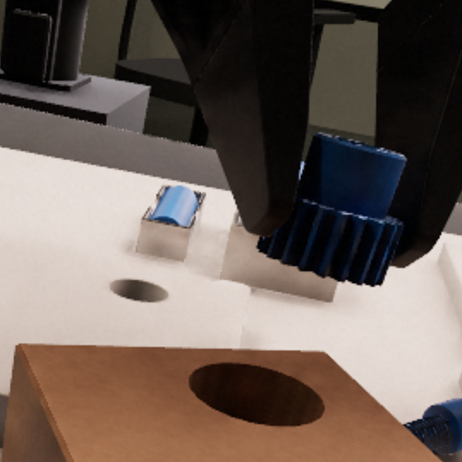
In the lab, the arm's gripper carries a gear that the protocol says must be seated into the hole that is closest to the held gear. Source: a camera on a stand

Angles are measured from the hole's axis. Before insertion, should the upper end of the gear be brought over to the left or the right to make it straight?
left
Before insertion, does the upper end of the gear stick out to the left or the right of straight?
right
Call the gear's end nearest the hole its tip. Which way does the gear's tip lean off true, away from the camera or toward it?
Toward
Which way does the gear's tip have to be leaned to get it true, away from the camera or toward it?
Away
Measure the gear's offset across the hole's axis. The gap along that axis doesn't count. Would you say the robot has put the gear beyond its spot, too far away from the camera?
Yes
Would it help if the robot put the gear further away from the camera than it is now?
No
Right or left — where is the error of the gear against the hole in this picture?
Right
